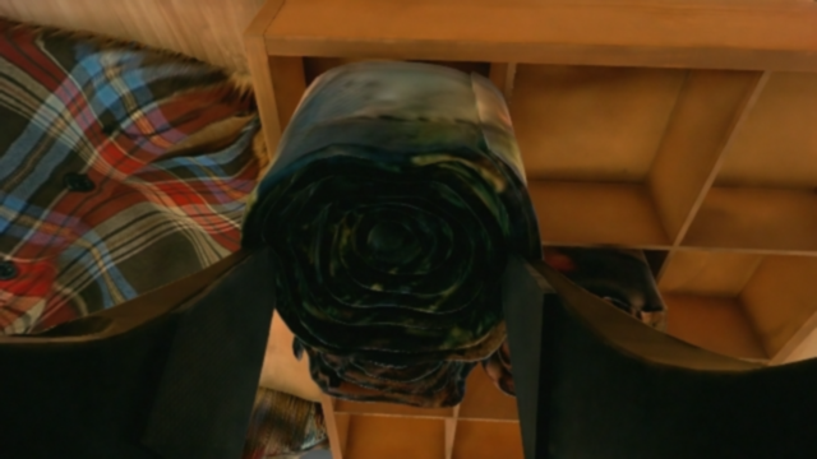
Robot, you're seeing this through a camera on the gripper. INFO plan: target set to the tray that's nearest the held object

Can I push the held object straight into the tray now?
Not yet. Tilt the held object's back end 5 degrees to the far side, pivoting on its leading end. Shift the held object 6 mm left and 2 mm to the far side. Then guide it straight in.
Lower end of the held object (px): [403, 164]
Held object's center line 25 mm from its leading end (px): [399, 202]
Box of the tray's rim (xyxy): [266, 53, 509, 239]
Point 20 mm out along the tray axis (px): [385, 191]
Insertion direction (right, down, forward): [0.04, -0.68, 0.73]
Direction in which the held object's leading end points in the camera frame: [0.04, -0.62, 0.78]
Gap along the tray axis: 4 mm
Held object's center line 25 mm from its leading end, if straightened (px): [399, 206]
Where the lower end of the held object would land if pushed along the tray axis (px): [404, 157]
